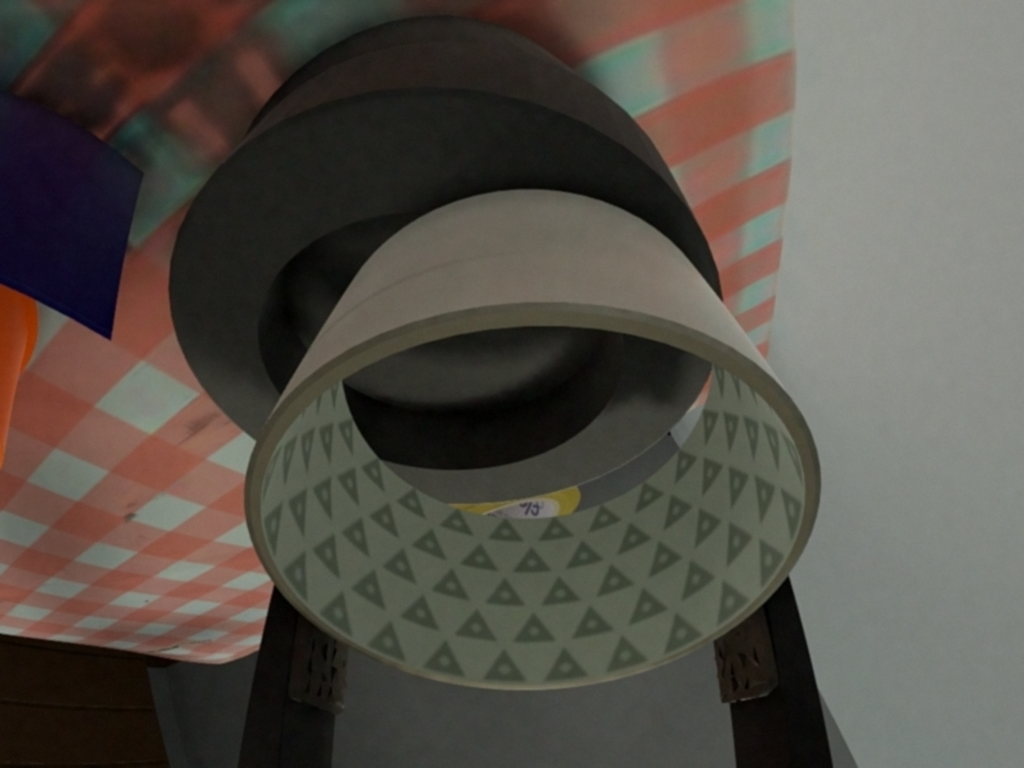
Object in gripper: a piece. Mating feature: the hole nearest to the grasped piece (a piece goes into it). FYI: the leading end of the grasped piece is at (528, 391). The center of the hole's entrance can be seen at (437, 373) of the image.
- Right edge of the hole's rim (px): (619, 379)
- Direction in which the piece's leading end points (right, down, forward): [0.00, -0.56, 0.83]
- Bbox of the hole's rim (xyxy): [259, 212, 623, 470]
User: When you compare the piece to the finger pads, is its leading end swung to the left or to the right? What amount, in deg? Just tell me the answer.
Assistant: 0°
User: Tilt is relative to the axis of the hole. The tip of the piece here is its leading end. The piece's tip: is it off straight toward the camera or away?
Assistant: Away, by 15°.
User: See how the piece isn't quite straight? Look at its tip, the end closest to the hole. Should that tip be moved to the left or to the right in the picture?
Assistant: Left
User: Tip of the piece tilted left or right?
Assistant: Right
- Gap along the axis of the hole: 12 mm
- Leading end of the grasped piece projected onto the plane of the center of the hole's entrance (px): (526, 347)
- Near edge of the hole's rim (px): (431, 211)
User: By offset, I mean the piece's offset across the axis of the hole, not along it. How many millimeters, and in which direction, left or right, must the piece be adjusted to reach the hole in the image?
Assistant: 19 mm, left
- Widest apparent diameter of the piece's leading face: 394 px
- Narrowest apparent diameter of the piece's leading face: 334 px
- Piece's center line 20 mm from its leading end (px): (531, 458)
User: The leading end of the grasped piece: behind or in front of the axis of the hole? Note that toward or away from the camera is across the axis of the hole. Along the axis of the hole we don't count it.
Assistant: In front
